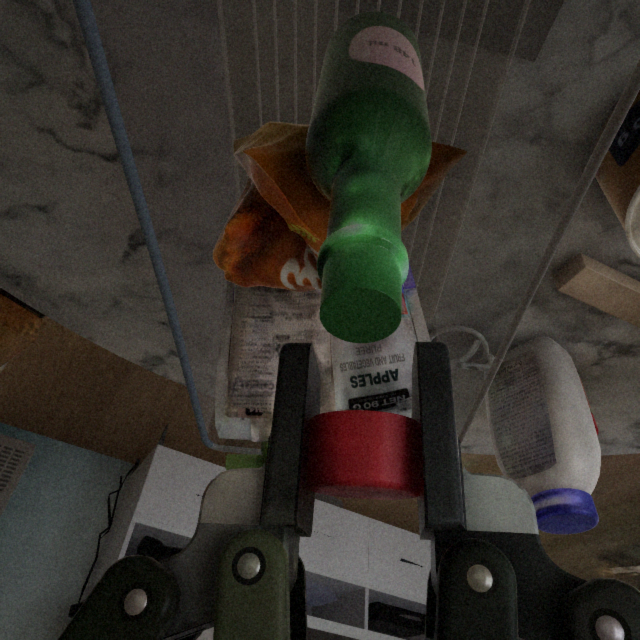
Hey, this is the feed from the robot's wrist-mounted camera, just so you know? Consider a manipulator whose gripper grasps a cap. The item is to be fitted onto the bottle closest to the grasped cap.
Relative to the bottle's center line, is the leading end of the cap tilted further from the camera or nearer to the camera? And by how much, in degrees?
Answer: 17° nearer
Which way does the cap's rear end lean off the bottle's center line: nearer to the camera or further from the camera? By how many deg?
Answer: 17° further
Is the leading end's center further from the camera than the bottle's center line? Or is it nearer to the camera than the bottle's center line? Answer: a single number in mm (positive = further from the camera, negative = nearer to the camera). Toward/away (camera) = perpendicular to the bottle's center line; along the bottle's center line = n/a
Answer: 1
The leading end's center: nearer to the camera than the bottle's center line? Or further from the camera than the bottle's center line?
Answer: Further
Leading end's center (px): (364, 424)
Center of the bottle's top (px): (359, 317)
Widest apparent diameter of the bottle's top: 83 px
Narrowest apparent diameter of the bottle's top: 56 px
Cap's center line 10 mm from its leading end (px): (362, 472)
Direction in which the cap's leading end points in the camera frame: [0.07, -0.90, 0.43]
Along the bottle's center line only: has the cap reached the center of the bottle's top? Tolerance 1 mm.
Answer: No
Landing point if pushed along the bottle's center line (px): (367, 319)
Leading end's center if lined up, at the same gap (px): (355, 422)
